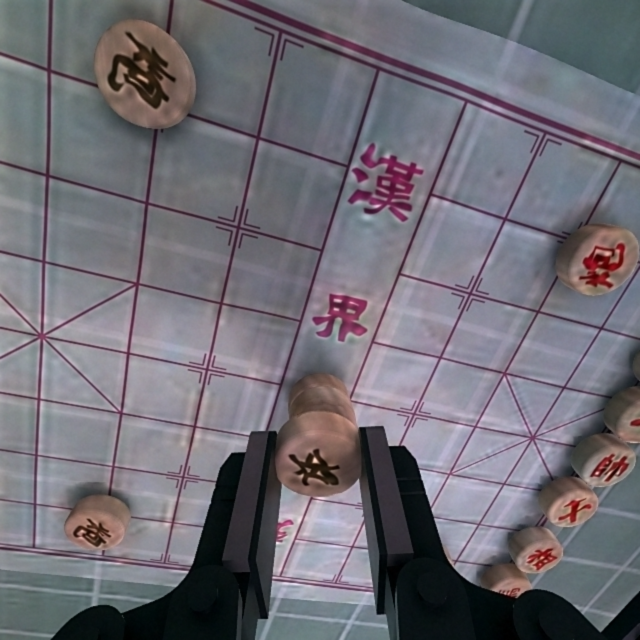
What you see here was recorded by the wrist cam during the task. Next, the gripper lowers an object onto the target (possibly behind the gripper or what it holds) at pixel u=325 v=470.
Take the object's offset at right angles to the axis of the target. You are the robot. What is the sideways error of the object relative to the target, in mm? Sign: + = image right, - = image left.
-1.1 mm

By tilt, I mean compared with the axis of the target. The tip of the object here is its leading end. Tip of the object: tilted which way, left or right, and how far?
3.9° to the right

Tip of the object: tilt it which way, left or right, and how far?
3.9° to the left

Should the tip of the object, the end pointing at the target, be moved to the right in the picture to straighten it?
No

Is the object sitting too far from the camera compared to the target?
No

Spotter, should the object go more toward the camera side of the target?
No

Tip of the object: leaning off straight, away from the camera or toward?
Toward

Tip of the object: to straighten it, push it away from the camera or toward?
Away

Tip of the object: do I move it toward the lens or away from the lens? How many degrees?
Away from the lens, 3.9°
